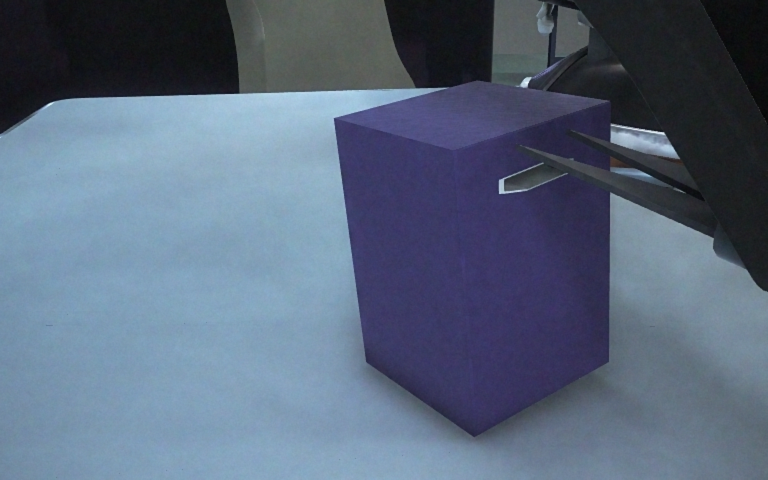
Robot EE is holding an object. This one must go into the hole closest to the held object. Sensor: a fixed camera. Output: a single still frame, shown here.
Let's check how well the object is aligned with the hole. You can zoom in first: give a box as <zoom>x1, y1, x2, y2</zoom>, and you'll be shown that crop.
<zoom>418, 0, 768, 350</zoom>
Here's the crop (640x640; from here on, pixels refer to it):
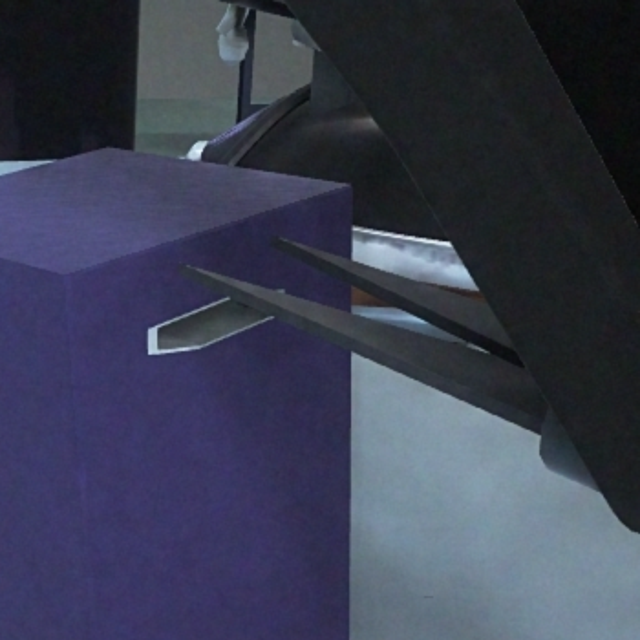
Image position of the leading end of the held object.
x=225, y=254
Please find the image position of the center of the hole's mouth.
x=218, y=321
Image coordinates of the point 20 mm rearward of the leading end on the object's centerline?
x=387, y=315
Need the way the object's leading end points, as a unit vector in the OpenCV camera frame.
[-0.58, -0.37, 0.73]
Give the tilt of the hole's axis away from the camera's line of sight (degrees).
48 degrees
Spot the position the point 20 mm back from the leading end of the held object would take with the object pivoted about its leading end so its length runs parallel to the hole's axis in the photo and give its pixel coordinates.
x=389, y=290
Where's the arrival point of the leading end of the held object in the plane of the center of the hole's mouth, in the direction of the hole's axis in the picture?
x=183, y=244
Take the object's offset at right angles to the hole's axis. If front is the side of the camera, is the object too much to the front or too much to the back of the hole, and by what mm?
Too much to the front, 8.0 mm.
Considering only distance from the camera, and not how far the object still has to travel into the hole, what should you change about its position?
Move it farther from the camera
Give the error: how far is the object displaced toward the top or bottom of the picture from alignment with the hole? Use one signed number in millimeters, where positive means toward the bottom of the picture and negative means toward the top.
-6.8 mm
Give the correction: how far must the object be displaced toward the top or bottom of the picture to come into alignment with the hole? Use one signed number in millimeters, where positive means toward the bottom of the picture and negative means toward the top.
+6.8 mm
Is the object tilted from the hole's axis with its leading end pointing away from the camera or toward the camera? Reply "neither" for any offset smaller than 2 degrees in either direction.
Toward
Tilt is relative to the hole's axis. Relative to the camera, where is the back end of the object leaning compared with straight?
Away from the camera
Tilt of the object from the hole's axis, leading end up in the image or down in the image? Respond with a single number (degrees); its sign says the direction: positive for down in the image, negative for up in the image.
-6
